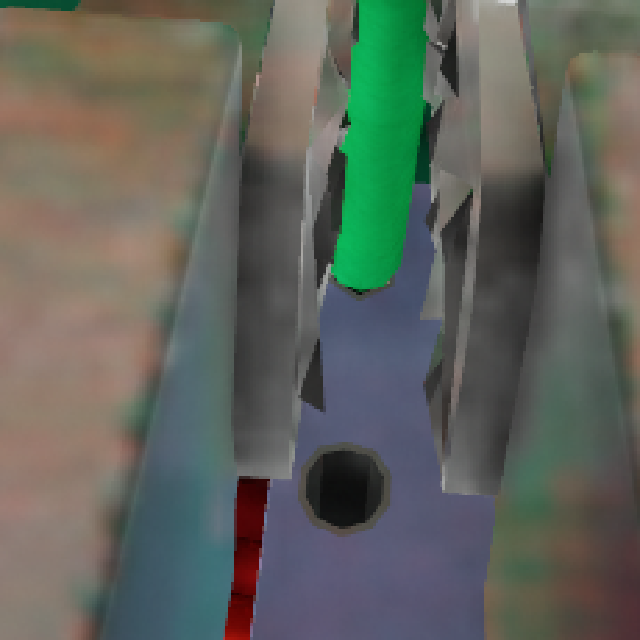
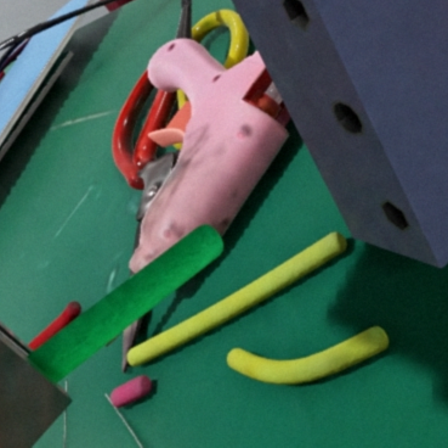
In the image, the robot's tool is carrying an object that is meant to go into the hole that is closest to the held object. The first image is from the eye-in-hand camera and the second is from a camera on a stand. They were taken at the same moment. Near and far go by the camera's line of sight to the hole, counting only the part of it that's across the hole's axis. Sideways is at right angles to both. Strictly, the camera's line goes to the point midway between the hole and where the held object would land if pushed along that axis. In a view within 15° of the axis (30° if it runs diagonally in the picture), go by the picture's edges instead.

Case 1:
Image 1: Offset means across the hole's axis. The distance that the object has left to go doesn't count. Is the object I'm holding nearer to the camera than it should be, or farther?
It's farther than it should be.

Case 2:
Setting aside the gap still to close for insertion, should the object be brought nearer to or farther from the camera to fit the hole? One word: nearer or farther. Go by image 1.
nearer

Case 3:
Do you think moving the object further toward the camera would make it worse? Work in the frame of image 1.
No
